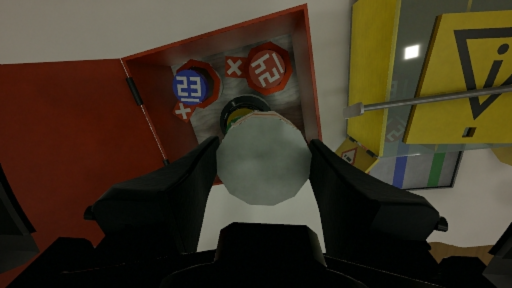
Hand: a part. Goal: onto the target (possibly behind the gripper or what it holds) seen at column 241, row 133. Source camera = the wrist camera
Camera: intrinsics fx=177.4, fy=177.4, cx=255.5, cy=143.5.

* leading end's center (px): (263, 144)
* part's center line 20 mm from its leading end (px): (263, 151)
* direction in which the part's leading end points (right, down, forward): [0.04, -0.27, 0.96]
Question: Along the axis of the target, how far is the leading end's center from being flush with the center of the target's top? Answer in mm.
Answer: Unclear from this far: roughly 3 to 22 mm. A closer look would help.
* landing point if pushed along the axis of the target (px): (263, 138)
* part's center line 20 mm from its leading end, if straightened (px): (262, 153)
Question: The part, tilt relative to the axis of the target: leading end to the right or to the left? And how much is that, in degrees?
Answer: 0°
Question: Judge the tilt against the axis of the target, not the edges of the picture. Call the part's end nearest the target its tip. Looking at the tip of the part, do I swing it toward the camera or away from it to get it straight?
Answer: Toward
